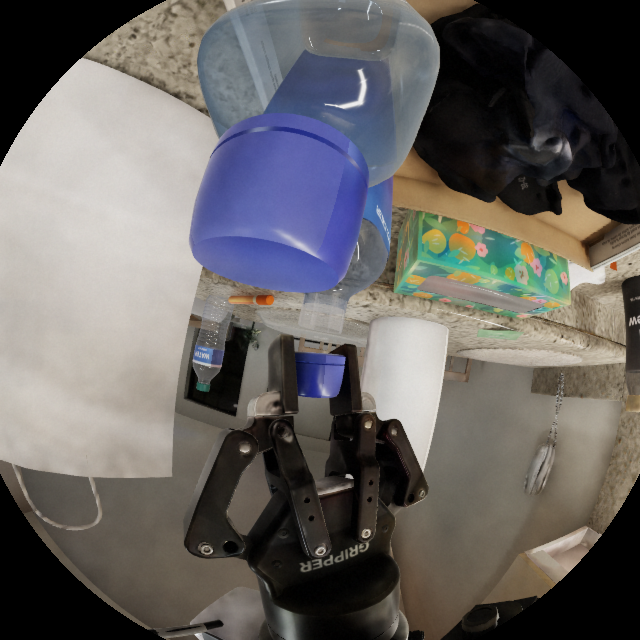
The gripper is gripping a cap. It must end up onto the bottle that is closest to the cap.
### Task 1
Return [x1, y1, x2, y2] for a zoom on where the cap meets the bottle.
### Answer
[250, 300, 370, 420]
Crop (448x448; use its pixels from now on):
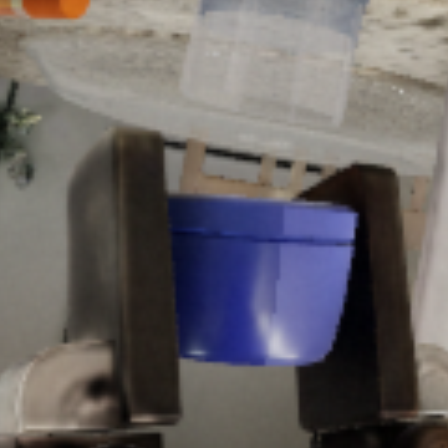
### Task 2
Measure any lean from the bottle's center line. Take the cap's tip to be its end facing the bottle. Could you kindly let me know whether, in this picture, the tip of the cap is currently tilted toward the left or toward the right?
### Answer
The tip is tilted toward the left.
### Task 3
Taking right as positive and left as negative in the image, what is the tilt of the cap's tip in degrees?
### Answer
-7°
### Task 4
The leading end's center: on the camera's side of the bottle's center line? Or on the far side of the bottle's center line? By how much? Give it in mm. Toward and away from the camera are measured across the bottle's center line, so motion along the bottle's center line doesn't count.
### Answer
Can't tell exactly from this view: probably between 19.0 mm to the camera's side and 0.0 mm. I'd look again from closer, or from another side.
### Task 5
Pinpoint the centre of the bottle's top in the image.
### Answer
[262, 107]
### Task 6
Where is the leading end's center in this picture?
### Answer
[244, 199]
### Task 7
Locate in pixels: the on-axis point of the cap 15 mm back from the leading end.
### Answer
[237, 305]
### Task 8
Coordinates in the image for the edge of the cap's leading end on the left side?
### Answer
[133, 190]
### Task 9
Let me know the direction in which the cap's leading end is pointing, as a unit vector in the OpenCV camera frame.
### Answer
[0.07, -0.98, 0.17]
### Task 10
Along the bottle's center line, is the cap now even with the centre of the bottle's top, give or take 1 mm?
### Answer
No
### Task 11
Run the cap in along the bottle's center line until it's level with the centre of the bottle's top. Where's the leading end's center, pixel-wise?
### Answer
[263, 101]
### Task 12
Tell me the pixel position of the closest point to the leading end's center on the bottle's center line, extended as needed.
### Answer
[244, 200]
